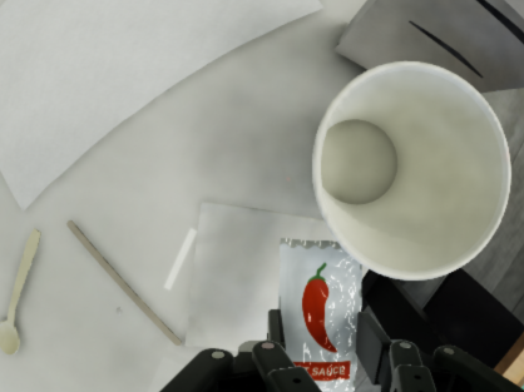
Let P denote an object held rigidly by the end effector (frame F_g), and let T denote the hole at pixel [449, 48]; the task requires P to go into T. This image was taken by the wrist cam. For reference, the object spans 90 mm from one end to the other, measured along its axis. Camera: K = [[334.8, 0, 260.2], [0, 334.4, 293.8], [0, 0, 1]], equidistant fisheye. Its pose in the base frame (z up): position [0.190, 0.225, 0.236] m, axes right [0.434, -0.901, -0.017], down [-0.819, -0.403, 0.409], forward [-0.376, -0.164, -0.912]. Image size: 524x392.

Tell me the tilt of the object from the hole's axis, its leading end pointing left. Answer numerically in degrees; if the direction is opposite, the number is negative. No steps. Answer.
28
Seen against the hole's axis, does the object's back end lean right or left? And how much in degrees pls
28° right
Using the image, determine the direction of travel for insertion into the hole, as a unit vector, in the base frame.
[1.00, 0.00, 0.00]
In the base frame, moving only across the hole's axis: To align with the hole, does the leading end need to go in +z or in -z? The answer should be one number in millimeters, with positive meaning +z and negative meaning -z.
20.0
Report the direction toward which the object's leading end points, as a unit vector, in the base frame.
[0.86, 0.38, -0.34]
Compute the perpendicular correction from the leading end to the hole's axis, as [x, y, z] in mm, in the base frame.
[0.0, -5.0, 20.0]
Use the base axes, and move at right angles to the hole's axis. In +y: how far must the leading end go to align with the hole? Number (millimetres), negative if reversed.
-5.0
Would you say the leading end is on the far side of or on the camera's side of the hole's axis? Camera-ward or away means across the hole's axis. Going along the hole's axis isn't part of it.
Far side
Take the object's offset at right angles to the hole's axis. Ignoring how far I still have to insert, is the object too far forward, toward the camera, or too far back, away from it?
It's too far back.
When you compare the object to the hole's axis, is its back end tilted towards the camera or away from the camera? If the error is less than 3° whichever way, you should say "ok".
Towards
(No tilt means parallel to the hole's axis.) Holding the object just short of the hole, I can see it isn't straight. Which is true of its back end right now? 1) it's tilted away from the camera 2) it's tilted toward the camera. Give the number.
2
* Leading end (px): (322,240)
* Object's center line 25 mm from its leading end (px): (321,289)
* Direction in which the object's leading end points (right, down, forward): [0.03, -1.00, -0.07]
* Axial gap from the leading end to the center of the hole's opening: 114.9 mm
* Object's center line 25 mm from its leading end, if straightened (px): (299,280)
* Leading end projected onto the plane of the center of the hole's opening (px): (422,52)
